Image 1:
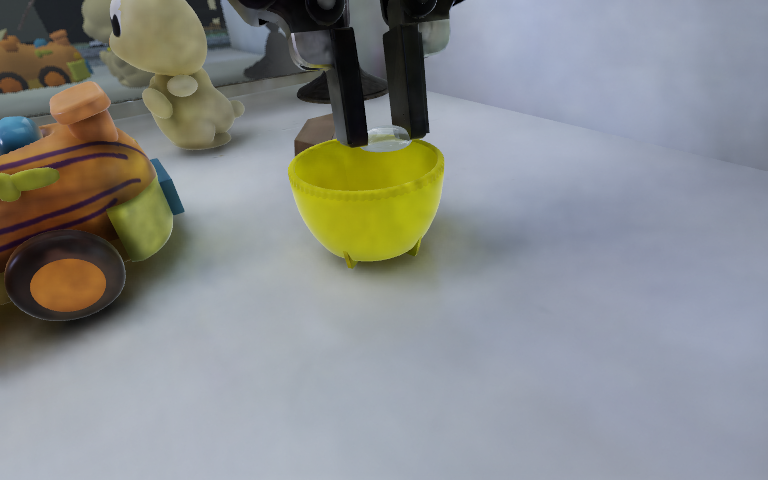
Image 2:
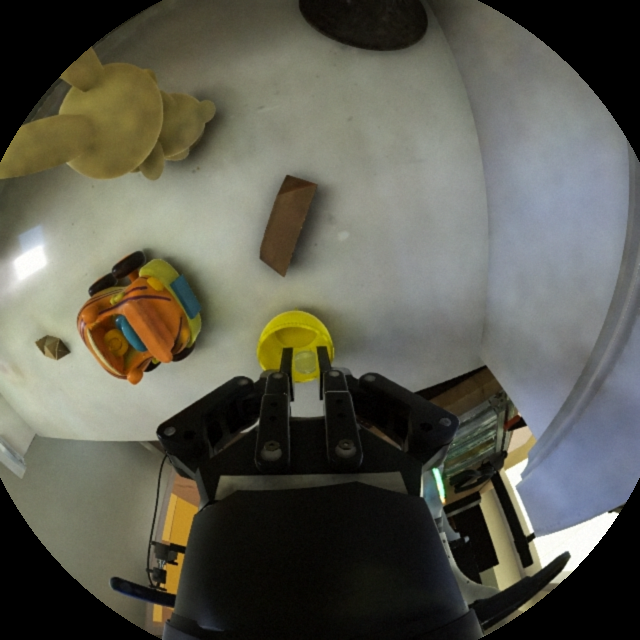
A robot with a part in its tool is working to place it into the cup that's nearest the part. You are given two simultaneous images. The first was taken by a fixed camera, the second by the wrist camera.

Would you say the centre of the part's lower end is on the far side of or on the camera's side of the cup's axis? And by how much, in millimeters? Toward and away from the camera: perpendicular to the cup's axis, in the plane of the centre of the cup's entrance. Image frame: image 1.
1.4 mm to the far side
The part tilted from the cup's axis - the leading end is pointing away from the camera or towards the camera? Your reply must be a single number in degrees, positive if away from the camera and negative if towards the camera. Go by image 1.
-6
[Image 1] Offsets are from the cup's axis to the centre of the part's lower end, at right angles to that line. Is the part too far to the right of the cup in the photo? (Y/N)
Y
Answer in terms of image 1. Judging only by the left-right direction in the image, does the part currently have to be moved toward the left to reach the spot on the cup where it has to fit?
Yes
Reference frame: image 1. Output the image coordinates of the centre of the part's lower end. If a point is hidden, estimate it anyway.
[385, 146]
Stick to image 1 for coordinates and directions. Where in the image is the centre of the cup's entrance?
[365, 158]
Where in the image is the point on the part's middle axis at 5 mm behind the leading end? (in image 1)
[384, 133]
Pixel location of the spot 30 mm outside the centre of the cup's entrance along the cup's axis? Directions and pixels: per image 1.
[358, 72]
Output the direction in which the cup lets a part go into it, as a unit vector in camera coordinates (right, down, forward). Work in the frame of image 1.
[0.06, 0.84, 0.55]
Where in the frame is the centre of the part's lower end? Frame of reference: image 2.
[305, 360]
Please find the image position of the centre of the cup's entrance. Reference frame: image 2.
[295, 356]
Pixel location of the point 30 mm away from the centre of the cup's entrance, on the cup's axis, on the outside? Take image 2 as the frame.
[294, 386]
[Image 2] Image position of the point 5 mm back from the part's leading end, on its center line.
[306, 364]
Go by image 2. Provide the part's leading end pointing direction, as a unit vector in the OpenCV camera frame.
[-0.07, -0.44, 0.89]
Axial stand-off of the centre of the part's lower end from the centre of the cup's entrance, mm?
3.6 mm
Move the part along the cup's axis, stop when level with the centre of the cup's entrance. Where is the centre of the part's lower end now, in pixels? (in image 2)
[305, 357]
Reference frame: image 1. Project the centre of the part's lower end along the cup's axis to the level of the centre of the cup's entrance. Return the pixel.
[386, 155]
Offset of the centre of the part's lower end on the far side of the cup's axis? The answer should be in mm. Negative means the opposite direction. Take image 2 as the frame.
0.4
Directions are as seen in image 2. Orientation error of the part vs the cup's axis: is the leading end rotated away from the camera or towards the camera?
away
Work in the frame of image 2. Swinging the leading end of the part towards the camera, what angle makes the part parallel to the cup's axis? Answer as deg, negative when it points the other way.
6
